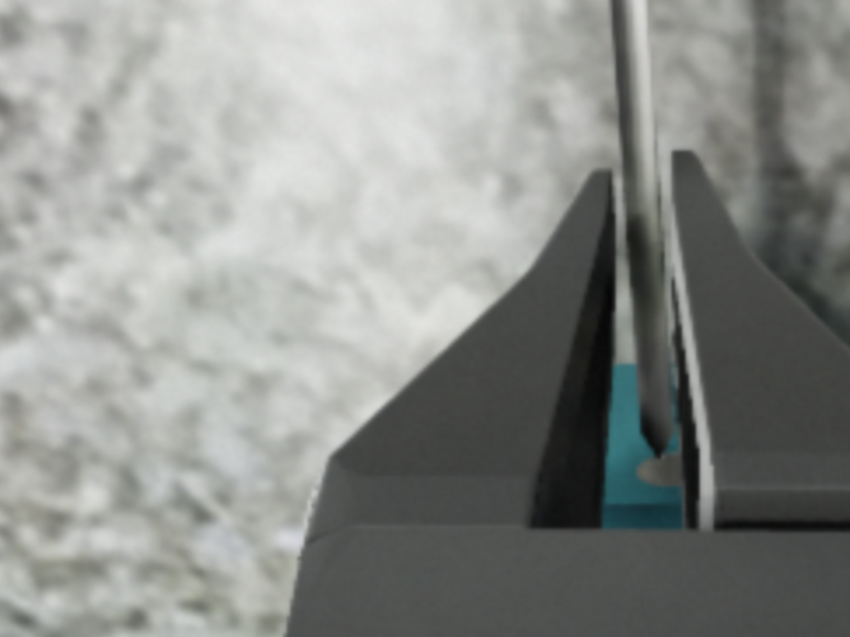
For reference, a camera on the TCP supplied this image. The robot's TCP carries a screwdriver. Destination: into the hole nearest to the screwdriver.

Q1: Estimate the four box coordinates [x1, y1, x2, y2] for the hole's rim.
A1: [640, 454, 710, 484]
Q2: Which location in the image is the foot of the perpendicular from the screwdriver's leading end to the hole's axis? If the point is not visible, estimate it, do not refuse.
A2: [675, 456]
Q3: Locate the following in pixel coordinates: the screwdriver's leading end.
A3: [659, 456]
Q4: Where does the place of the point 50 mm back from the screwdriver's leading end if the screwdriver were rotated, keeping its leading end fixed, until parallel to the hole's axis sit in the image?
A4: [636, 130]
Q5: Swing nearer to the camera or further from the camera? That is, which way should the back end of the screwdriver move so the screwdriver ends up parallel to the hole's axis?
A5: Further
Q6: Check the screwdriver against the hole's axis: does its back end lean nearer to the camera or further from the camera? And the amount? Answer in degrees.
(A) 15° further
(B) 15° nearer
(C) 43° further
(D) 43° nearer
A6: B
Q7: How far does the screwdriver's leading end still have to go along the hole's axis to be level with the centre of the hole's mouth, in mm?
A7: 2 mm
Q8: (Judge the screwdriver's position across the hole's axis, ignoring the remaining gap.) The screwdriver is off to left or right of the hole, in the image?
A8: Left
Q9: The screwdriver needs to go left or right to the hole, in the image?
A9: Right
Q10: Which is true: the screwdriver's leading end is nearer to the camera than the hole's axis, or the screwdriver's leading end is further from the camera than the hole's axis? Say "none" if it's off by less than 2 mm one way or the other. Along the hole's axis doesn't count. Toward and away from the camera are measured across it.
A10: none
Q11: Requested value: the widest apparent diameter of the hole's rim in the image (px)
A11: 70 px
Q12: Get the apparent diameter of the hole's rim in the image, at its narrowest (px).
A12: 29 px
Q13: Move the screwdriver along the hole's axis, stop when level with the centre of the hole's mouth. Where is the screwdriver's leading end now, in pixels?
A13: [660, 469]
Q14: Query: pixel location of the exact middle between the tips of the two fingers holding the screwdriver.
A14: [642, 193]
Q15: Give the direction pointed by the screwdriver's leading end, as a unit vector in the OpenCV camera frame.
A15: [0.07, 0.87, 0.50]
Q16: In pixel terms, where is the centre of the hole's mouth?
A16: [675, 469]
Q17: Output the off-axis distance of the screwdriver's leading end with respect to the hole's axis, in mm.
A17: 2 mm
